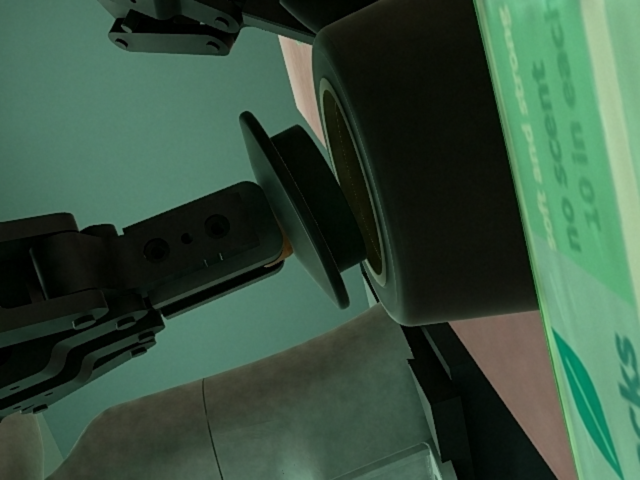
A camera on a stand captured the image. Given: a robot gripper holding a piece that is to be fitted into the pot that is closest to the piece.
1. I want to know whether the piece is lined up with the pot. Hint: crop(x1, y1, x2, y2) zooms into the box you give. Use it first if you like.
crop(160, 0, 490, 330)
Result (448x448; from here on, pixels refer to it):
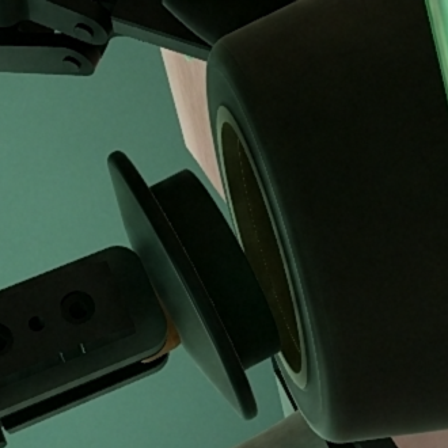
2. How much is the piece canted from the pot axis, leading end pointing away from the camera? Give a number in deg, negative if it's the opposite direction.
+1
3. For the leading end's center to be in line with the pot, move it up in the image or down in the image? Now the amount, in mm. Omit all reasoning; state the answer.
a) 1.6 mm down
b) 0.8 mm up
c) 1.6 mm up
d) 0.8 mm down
b
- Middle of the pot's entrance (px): [259, 249]
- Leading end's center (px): [232, 260]
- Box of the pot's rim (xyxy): [221, 121, 301, 374]
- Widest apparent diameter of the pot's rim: 262 px
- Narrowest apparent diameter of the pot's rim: 34 px
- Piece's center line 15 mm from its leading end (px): [167, 294]
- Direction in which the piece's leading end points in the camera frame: [0.88, -0.46, 0.08]
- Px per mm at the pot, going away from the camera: 0.6
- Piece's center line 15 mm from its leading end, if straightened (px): [162, 281]
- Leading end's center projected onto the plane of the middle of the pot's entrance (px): [261, 252]
